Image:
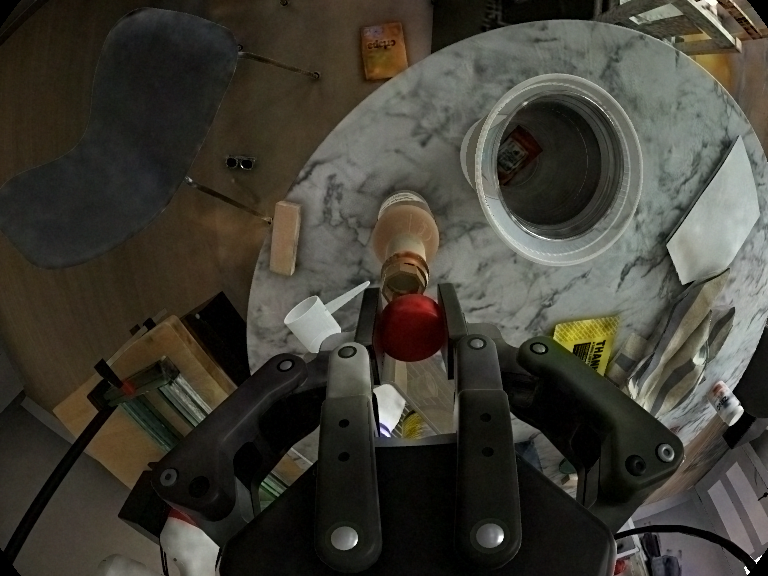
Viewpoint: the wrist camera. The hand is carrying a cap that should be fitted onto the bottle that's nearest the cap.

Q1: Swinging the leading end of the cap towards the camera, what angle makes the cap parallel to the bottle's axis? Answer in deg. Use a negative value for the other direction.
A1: 0
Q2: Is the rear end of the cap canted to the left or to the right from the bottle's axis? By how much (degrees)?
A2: 1 degree left
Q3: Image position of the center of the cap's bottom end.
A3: [410, 320]
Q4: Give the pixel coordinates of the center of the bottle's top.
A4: [403, 290]
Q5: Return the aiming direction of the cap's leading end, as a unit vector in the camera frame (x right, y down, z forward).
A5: [0.08, -0.44, 0.90]
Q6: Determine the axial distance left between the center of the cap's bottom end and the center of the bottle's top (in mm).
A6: 26.7
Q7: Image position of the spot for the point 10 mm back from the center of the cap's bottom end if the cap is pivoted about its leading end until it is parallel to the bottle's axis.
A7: [411, 334]
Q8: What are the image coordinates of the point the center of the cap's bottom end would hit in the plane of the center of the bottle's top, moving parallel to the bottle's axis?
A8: [410, 290]
